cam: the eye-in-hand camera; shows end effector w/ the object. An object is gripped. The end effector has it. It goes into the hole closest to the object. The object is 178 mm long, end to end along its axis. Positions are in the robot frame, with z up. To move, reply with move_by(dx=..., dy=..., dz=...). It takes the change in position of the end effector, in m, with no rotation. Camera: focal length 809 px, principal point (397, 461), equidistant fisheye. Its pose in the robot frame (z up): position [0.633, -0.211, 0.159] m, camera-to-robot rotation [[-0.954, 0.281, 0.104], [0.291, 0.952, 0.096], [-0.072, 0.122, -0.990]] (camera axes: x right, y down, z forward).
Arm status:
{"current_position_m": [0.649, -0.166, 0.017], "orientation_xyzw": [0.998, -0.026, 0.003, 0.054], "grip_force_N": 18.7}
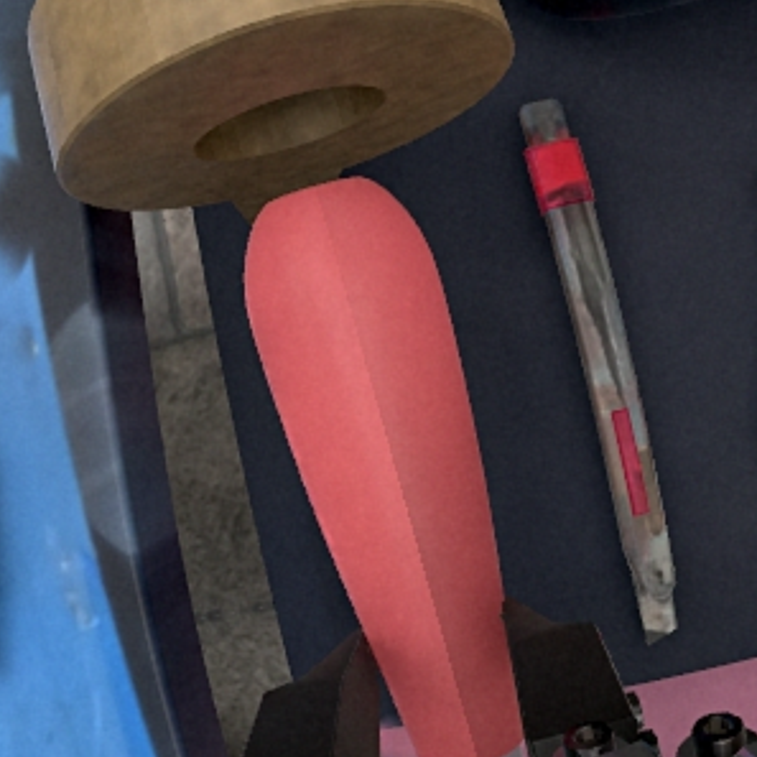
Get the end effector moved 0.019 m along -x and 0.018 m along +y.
move_by(dx=-0.019, dy=0.018, dz=0.000)
